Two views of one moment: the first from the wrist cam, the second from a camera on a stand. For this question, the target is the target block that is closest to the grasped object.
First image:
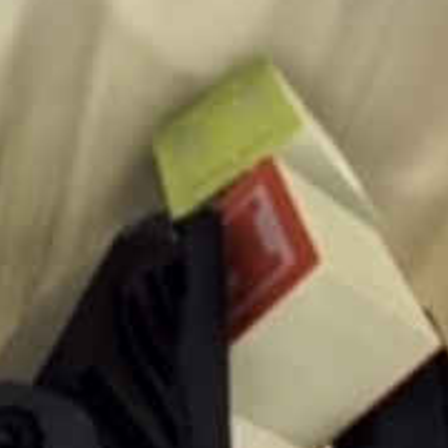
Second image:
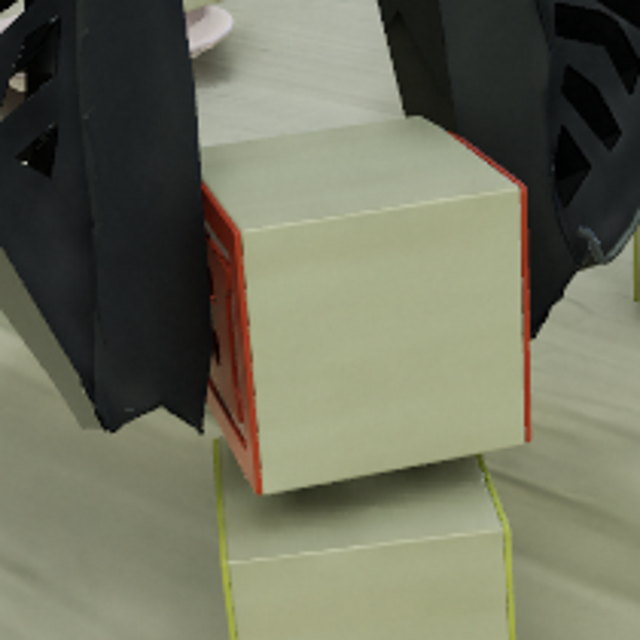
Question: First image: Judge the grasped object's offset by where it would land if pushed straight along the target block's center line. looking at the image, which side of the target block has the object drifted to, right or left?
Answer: left
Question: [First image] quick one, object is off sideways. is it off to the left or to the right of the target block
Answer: to the left
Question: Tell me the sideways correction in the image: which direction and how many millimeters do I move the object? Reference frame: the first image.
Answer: Right, 3.9 mm
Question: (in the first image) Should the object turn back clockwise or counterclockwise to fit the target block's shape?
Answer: clockwise
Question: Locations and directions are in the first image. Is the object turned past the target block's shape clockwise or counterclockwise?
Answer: counterclockwise
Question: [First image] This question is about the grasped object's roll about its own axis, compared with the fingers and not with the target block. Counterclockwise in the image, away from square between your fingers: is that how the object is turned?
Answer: No
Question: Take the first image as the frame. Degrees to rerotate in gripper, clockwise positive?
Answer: -8°
